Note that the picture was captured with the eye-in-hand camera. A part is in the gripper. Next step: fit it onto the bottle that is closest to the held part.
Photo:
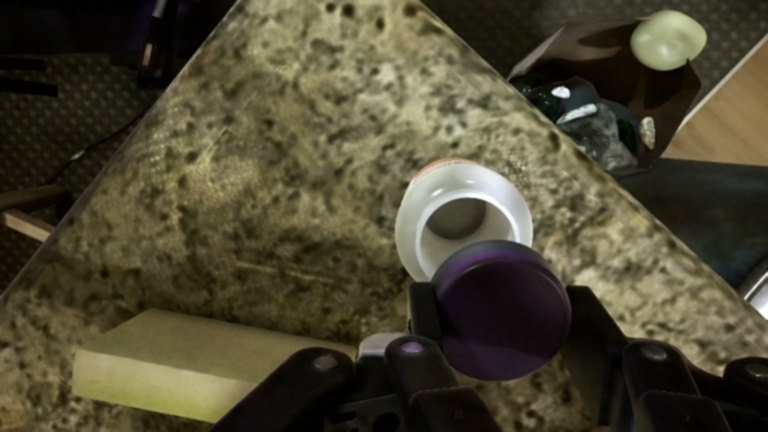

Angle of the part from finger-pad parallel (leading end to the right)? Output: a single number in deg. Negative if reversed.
-1
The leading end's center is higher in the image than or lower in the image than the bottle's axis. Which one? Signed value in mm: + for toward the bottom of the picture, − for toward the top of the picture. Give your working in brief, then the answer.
Leading end at (492, 300), bottle at (467, 244)
Gap along the axis ≈ 18.7 mm
Pushed straight on, it lands at (486, 284)
Its miss has a component of 39.9 px toward the bottom of the picture
Scale that way ≈ 2.99 px/mm
Offset = 39.9 / 2.99 = 13.3 mm
Answer: 13.3
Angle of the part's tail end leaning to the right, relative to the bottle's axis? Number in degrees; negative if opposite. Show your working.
Leading end at (492, 300)
10 mm back along its center line: (498, 317)
If it were straight, that would be at (496, 310)
The difference has a component of 2.6 px to the right
At about 3.61 px/mm, that's 2.6 / 3.61 = 0.7 mm
Its tail end leans asin(0.7 / 10) = 4° that way, so its leading end points to the left
Answer: 4
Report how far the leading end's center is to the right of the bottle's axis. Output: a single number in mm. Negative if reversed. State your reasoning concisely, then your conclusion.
Leading end at (492, 300), bottle at (467, 244)
Gap along the axis ≈ 18.7 mm
Pushed straight on, it lands at (486, 284)
Its miss has a component of 19.3 px to the right
Scale that way ≈ 3.08 px/mm
Offset = 19.3 / 3.08 = 6.3 mm
Answer: 6.3
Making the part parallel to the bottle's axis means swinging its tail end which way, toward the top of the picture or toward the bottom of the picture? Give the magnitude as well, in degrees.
12° up
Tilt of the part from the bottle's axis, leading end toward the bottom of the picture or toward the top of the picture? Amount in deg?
12° up
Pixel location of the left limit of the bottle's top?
(414, 243)
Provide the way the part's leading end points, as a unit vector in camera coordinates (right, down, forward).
[0.00, -0.34, 0.94]
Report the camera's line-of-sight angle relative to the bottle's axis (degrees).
11
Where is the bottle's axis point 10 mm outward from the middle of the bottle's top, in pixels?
(469, 250)
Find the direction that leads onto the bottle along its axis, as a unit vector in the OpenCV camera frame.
[0.07, -0.13, 0.99]
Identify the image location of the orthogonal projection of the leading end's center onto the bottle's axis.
(471, 256)
